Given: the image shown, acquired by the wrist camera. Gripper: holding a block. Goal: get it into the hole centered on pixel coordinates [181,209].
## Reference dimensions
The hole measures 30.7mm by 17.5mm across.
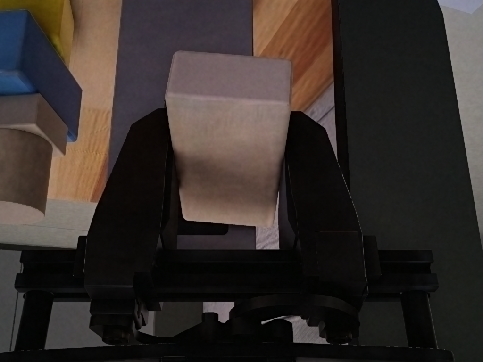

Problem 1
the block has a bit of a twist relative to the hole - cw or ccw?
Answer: cw

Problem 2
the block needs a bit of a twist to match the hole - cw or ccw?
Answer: ccw

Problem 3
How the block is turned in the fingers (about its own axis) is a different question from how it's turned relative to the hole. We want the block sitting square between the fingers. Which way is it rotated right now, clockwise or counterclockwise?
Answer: Right now it's rotated clockwise, by 5.3°.

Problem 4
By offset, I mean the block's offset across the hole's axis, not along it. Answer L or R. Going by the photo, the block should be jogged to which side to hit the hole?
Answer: L

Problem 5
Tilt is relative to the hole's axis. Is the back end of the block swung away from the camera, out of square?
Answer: Yes

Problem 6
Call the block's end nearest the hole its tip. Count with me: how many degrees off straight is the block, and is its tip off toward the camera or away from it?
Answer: 10.1 degrees, toward the camera.
